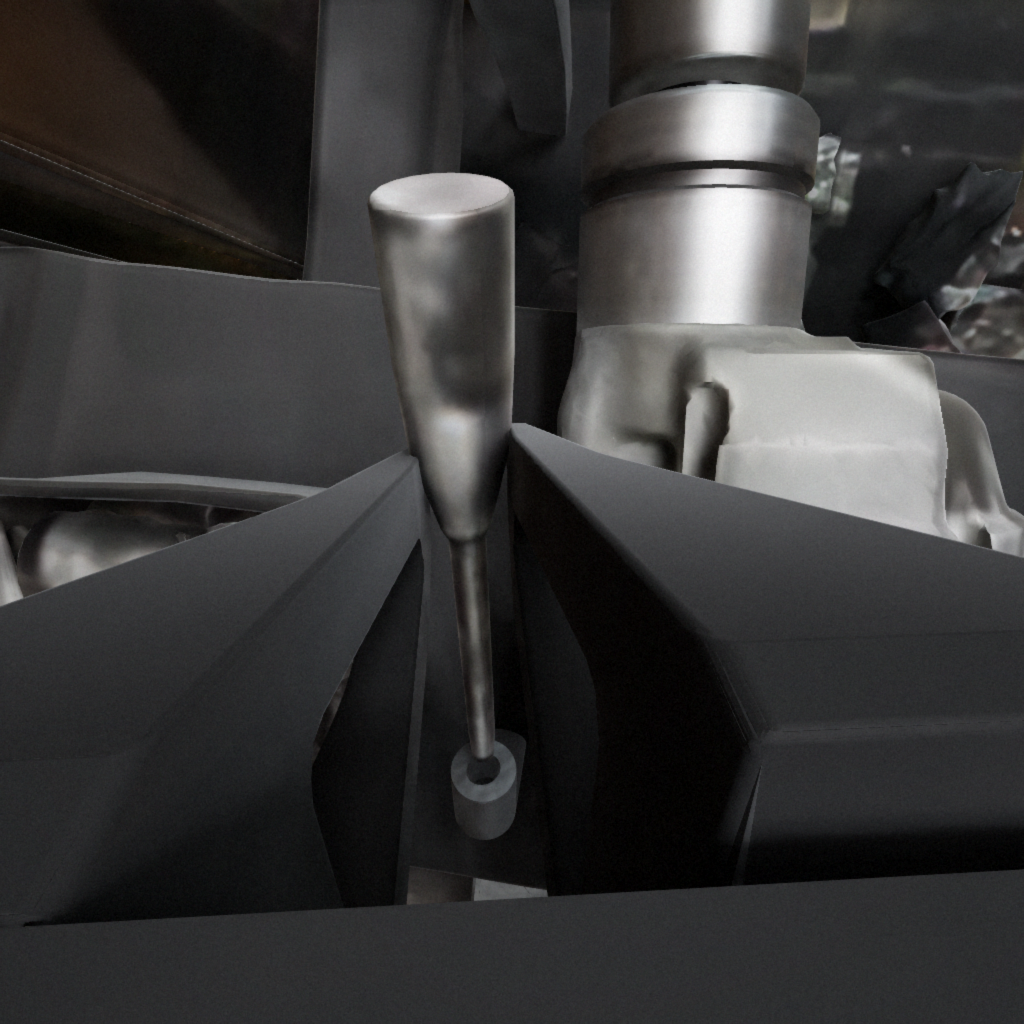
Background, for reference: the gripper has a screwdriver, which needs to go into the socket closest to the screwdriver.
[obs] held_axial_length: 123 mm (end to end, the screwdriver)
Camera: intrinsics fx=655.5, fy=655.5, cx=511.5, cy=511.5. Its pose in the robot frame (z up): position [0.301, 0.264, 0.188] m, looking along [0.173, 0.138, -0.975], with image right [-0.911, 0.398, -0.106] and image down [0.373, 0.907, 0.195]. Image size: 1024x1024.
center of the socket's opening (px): [483, 769]
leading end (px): [483, 753]
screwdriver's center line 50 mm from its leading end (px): [475, 625]
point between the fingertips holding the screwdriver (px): [467, 476]
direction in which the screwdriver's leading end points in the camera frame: [0.00, 0.71, 0.70]
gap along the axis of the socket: 1.3 mm
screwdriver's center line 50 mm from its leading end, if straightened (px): [477, 615]
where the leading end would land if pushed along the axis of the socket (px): [483, 756]

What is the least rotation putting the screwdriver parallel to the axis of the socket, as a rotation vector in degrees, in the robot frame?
[2, -1, 0]

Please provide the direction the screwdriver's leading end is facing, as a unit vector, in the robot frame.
[0.39, 0.74, -0.55]

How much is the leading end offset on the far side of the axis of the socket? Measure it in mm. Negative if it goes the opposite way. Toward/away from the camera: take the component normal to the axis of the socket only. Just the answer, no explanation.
3.0

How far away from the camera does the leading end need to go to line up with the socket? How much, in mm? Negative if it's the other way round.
-3.0

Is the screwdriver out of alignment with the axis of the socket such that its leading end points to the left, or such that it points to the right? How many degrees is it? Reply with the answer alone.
right, 1°

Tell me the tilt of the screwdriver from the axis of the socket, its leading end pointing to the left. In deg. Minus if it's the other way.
-1

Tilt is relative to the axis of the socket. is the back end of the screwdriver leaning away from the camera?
no

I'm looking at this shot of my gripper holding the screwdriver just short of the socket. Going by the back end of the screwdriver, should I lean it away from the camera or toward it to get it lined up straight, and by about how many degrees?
Away from the camera, 3°
